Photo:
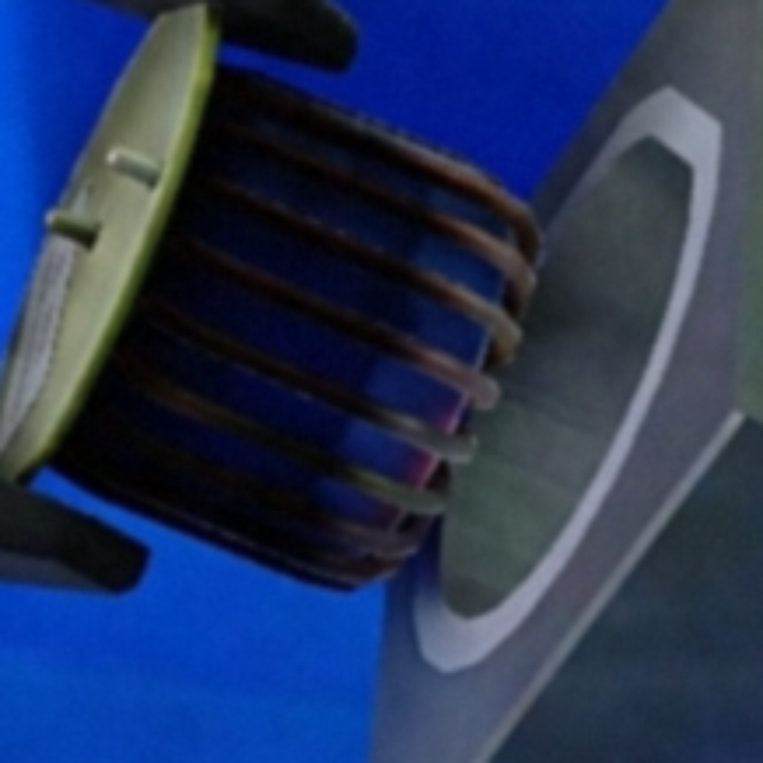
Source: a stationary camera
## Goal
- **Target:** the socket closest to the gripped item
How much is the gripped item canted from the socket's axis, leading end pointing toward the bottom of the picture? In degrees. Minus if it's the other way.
-0.8

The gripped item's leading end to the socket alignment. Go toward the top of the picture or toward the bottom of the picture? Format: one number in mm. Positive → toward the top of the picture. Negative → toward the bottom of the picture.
4

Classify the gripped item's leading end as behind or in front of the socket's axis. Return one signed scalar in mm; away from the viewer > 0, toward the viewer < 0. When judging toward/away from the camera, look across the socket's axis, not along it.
13

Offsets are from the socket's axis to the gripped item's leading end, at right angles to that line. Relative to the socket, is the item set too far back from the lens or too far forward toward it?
Too far back from the lens, 13 mm.

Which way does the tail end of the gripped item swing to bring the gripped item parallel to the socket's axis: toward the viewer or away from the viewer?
toward

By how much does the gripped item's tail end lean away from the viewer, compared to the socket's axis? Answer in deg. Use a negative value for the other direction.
3.1
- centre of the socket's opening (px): [564, 369]
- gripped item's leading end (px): [461, 393]
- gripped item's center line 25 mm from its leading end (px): [112, 248]
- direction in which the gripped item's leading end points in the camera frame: [0.92, 0.38, 0.14]
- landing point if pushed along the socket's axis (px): [490, 405]
